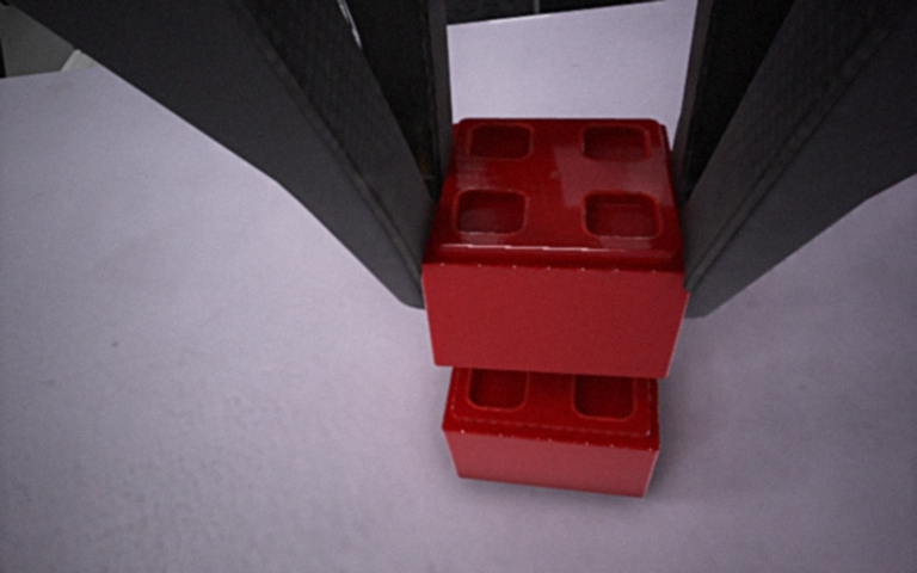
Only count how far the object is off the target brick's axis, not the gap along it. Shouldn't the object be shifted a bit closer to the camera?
Yes
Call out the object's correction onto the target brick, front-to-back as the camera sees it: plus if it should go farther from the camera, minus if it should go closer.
-4.7 mm
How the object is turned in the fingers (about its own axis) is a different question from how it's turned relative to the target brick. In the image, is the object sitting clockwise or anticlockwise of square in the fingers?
anticlockwise
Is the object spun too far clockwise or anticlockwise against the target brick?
anticlockwise
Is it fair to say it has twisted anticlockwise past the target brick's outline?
Yes
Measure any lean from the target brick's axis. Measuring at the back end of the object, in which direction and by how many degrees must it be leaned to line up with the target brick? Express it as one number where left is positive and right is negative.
+2.7°
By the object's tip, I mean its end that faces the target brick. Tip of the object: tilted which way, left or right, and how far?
2.7° to the left
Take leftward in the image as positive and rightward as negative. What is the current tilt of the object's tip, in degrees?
2.7°
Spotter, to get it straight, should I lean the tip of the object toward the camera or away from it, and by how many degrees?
Away from the camera, 8.1°
